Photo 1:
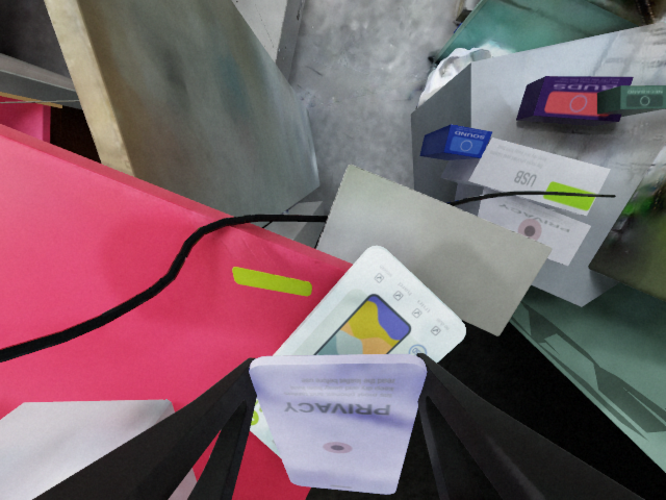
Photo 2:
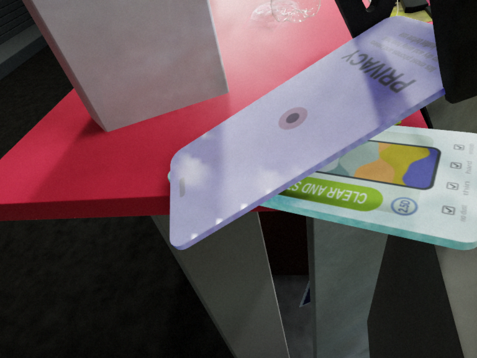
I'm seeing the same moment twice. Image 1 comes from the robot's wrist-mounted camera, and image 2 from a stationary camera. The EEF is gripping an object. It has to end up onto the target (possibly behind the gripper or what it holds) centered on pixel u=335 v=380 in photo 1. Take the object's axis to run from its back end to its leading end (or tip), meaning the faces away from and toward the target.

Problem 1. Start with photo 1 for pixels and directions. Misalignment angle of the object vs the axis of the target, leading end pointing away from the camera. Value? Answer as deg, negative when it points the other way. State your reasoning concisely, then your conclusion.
If it were straight, the object would be seen about 52° from end-on
It's seen about 71° from end-on
Its back end leans 71 - 52 = 19° away from the camera, so its leading end points towards the camera
So: -19
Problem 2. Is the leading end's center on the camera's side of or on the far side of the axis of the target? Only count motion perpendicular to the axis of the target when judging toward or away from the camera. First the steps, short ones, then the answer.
Photo 1: leading end at (338, 439), target at (335, 380)
Photo 2: leading end at (296, 124), target at (316, 157)
Let g be the gap along the axis, d the offset away from photo 1's camera, and s the offset to the right in photo 1
s ≈ 3.4 mm
In photo 1 it looks 26.7 mm out along the axis: 0.68 g + 0.73 d - 0.01 s = 26.7
In photo 2 it looks 16.2 mm out along the axis: 0.76 g - 0.23 d - 0.61 s = 16.2
Solving: g = 27.4 mm, d = 11.1 mm
So: far side
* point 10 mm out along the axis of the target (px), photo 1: (334, 393)
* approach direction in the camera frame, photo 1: [0.06, -0.29, 0.95]
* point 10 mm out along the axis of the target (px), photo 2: (315, 142)
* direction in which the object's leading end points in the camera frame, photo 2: [0.48, 0.59, 0.65]
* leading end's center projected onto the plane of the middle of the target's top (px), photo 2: (299, 166)
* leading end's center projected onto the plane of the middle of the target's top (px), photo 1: (340, 395)
